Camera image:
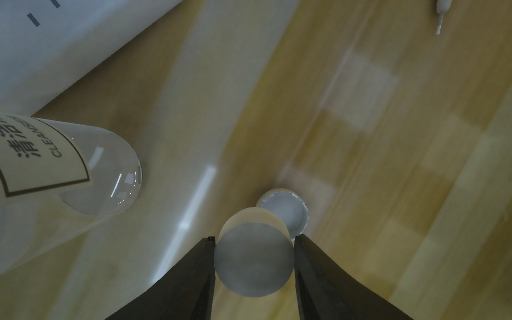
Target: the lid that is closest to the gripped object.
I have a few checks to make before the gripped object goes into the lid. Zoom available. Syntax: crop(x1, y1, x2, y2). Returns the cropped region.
crop(170, 150, 330, 310)
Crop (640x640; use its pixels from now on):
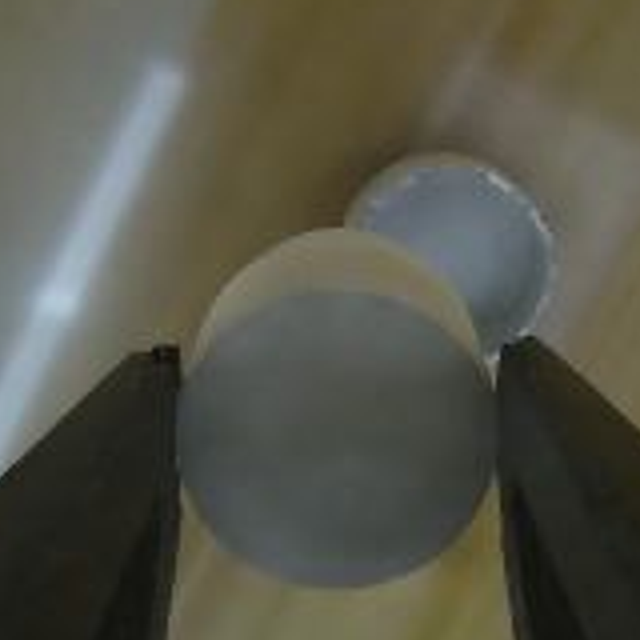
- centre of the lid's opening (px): [449, 271]
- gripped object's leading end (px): [338, 335]
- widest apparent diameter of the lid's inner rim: 199 px
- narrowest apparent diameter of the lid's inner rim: 188 px
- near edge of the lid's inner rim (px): [417, 180]
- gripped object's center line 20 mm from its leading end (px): [337, 423]
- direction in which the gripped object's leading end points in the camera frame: [0.00, -0.13, 0.99]
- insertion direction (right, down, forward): [-0.08, -0.09, 0.99]
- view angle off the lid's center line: 23°
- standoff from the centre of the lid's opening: 21.4 mm
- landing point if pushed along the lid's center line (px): [329, 275]
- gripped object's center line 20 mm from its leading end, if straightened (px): [351, 416]

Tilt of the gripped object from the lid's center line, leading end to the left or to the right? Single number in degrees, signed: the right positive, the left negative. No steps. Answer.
+5

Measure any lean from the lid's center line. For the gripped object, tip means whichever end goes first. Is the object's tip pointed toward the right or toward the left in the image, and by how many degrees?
Toward the right, 5°
